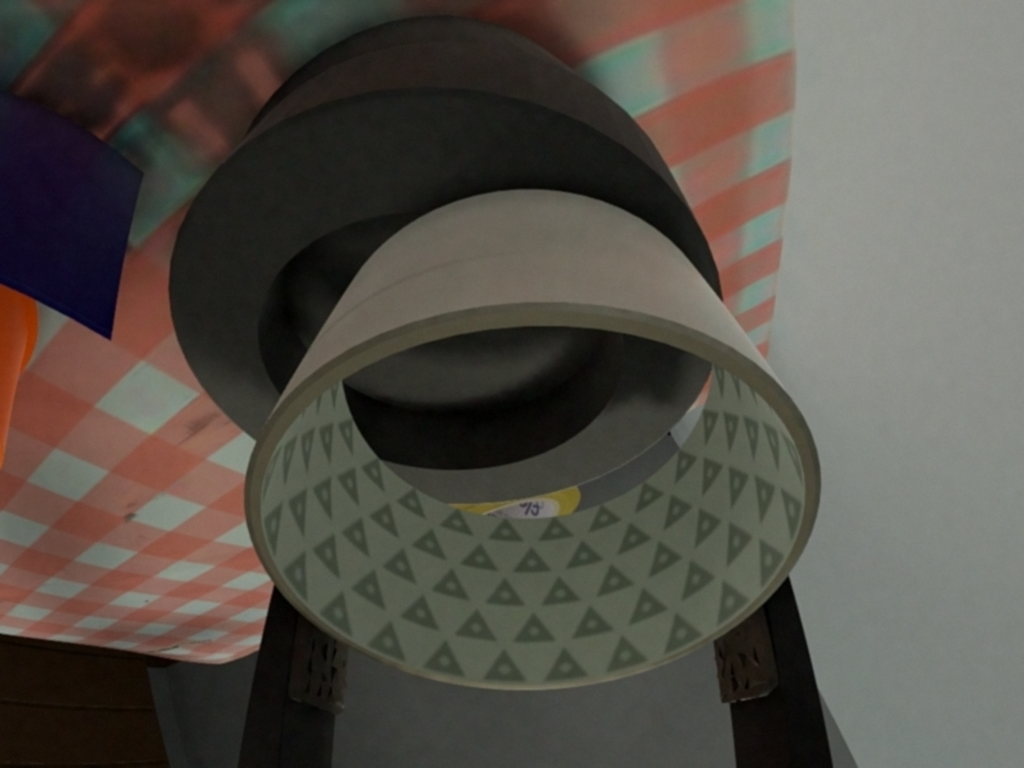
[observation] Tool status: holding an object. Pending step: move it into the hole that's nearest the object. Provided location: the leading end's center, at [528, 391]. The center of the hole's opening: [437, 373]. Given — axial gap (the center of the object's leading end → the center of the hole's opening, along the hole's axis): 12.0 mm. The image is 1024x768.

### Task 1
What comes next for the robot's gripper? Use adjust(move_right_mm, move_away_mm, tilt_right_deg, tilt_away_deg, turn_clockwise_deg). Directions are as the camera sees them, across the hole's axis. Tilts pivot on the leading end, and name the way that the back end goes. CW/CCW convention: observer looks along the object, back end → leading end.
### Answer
adjust(-19.3, 9.2, 2, 15, 0)
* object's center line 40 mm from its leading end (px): [535, 552]
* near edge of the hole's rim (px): [431, 211]
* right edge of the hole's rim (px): [619, 379]
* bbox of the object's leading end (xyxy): [329, 189, 722, 524]
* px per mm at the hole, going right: 4.4
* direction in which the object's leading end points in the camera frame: [0.00, -0.56, 0.83]
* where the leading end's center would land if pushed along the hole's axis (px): [526, 347]
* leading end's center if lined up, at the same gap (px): [433, 415]
